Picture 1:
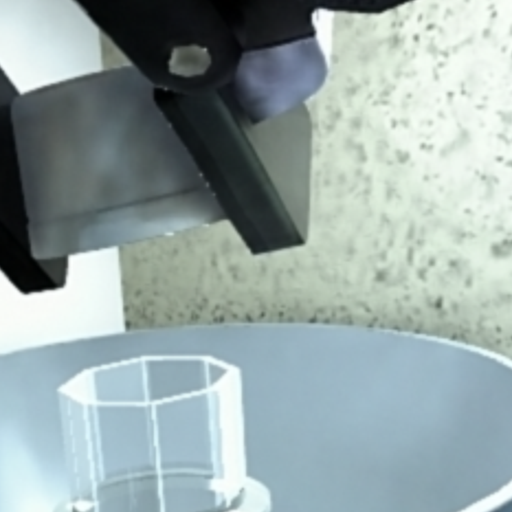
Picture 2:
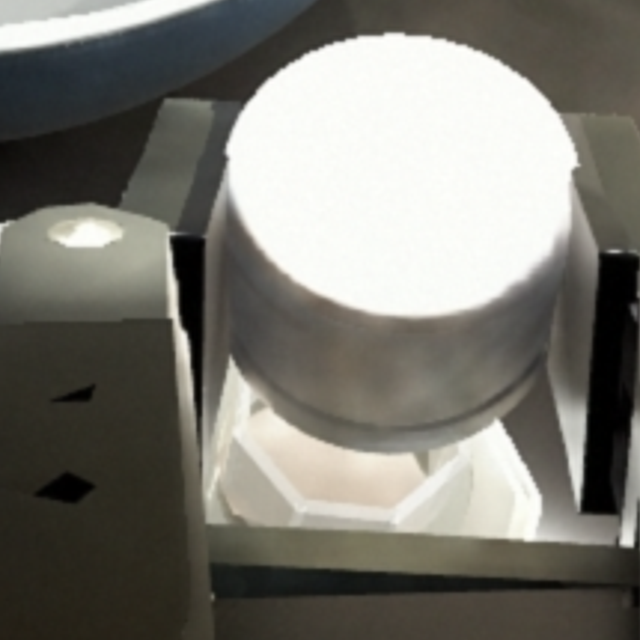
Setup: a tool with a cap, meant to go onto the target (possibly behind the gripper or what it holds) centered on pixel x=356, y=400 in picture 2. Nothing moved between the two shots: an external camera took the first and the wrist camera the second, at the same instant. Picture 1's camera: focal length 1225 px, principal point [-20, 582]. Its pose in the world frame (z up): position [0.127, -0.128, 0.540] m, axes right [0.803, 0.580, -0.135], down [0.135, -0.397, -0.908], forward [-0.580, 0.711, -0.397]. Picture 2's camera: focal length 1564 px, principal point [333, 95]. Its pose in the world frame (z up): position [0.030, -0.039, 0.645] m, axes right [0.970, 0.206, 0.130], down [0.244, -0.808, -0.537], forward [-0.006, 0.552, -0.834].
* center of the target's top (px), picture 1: [148, 378]
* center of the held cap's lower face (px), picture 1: [143, 233]
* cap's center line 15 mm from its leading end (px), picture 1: [124, 123]
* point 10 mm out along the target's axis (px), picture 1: [142, 310]
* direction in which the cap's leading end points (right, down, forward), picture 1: [0.21, 0.93, 0.30]
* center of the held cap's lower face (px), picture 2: [389, 298]
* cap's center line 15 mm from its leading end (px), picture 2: [397, 213]
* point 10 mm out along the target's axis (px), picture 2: [370, 362]
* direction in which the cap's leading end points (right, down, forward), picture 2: [-0.02, 0.59, 0.81]
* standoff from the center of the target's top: 20.4 mm
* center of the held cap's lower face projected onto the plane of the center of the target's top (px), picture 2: [358, 381]
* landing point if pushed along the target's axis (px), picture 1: [154, 374]
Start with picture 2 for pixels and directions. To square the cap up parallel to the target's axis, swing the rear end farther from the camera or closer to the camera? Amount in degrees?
1° closer
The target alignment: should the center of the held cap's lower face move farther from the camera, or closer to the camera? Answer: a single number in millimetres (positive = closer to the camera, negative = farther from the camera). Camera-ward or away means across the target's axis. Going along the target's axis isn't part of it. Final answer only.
+2.1
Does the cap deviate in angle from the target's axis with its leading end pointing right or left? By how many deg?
7° right
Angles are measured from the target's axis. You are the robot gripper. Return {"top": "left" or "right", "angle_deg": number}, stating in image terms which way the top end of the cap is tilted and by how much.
{"top": "left", "angle_deg": 7}
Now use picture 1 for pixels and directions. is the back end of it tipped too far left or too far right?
left
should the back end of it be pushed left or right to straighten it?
right
